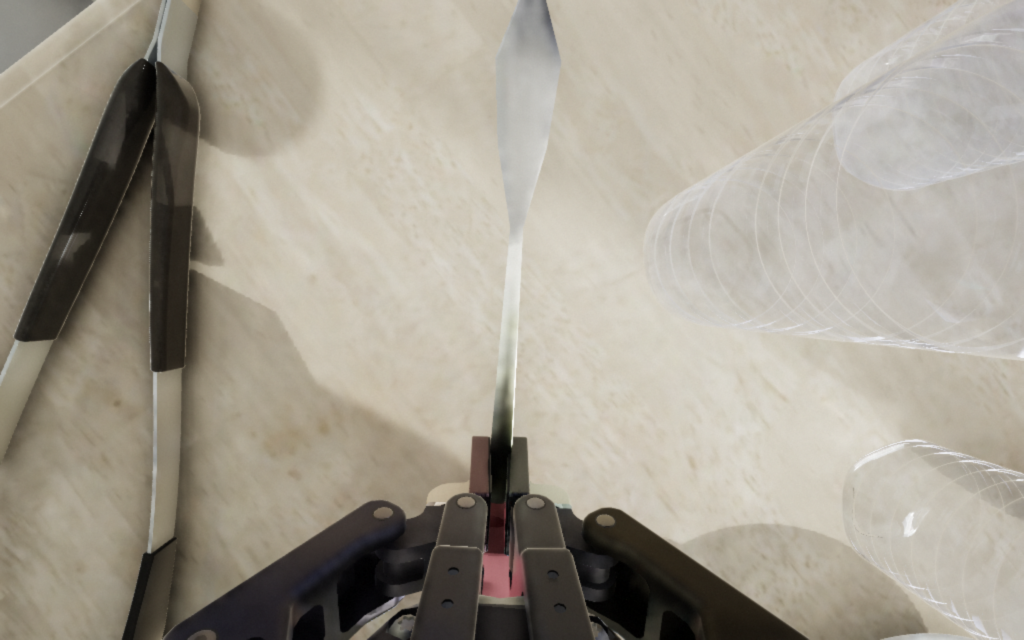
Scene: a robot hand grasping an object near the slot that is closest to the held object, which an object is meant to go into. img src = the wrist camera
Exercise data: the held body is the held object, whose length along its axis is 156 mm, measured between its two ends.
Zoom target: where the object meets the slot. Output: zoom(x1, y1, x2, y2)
zoom(430, 420, 560, 550)
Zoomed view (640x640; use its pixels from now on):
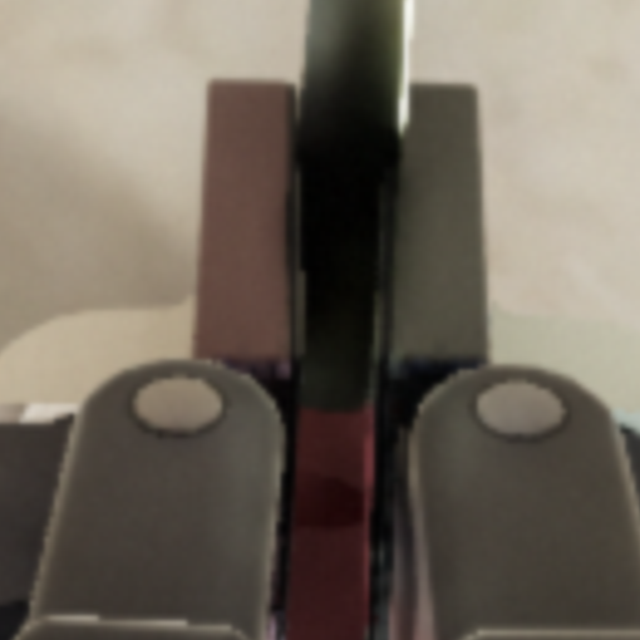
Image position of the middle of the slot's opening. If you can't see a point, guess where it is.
[293, 498]
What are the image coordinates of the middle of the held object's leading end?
[331, 408]
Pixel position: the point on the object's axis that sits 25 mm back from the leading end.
[354, 79]
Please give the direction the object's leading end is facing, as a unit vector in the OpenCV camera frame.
[-0.07, 0.97, 0.23]
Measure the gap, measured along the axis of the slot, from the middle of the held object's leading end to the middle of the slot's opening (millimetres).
9.4 mm
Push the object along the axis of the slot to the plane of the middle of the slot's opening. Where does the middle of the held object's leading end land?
[323, 516]
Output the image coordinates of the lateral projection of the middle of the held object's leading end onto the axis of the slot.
[301, 390]
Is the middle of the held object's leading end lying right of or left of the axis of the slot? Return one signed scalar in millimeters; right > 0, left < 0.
2.2
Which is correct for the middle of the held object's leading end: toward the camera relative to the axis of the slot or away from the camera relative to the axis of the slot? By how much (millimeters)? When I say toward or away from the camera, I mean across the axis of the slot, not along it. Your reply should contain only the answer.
toward, 1.6 mm
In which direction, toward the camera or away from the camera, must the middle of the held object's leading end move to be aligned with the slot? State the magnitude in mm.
away, 1.6 mm
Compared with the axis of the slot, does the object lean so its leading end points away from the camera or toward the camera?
toward
